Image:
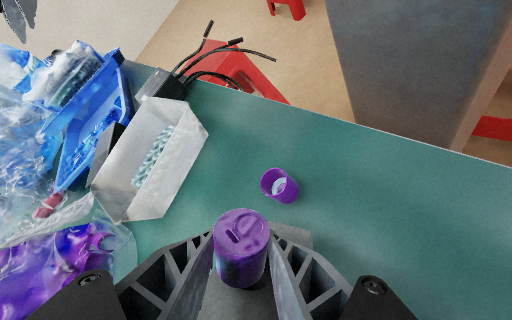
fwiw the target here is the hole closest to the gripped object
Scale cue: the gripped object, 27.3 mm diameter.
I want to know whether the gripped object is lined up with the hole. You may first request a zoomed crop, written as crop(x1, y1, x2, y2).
crop(160, 170, 310, 320)
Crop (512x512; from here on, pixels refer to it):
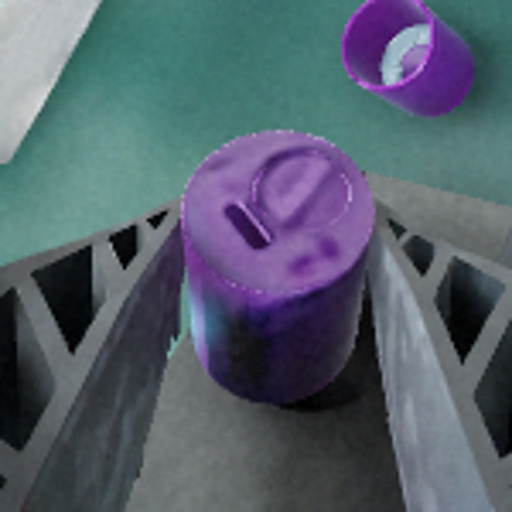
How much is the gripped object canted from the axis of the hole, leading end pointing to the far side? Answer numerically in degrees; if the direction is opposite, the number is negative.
12.4
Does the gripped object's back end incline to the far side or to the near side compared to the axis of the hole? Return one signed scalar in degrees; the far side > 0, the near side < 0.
-12.4
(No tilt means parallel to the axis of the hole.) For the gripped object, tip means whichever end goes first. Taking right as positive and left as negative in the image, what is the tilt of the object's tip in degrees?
-8.6°
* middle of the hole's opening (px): (318,326)
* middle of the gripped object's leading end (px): (275,316)
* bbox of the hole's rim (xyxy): [233, 257, 404, 412]
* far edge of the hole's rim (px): (301,261)
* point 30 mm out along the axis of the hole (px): (289,189)
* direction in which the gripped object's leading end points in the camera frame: [-0.06, 0.82, 0.57]
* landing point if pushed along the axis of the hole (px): (279,332)
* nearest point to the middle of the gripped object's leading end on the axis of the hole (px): (315,310)
